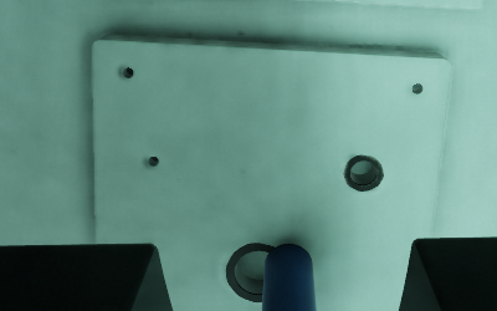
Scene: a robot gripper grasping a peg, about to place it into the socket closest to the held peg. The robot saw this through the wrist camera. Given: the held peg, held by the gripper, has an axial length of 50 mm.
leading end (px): (288, 264)
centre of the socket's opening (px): (259, 273)
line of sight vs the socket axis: 34 degrees
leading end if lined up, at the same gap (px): (258, 276)
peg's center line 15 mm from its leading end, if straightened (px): (288, 293)
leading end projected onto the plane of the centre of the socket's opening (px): (288, 261)
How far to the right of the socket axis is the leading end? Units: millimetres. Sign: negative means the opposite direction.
9.8
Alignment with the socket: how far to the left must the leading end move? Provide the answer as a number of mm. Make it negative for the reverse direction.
9.8
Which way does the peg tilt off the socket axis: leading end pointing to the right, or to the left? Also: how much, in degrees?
0 degrees
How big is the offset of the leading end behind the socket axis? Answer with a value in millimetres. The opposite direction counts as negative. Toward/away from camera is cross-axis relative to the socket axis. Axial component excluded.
-4.6
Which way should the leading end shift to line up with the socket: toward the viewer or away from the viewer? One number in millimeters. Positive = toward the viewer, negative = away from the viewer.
-4.6
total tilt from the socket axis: 1 degree
